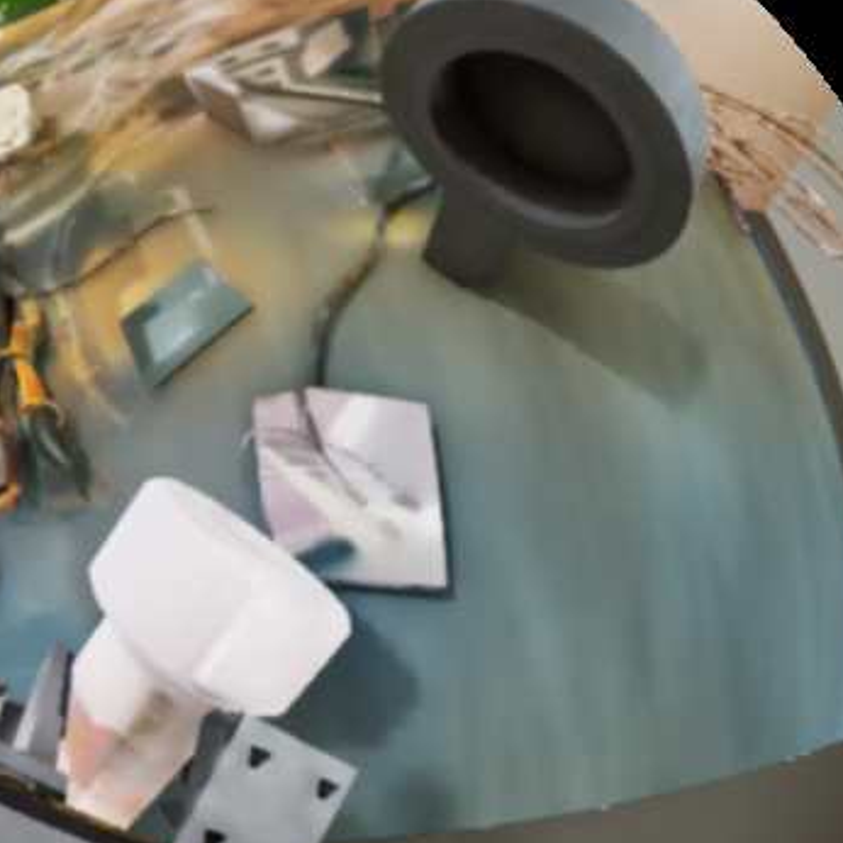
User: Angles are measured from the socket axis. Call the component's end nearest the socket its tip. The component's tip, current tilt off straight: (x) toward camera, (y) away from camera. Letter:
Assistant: x
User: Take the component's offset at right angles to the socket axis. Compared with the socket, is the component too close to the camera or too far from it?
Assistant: Too far
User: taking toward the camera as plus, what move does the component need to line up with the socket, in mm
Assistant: +16.5 mm
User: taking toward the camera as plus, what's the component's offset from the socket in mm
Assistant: -16.5 mm
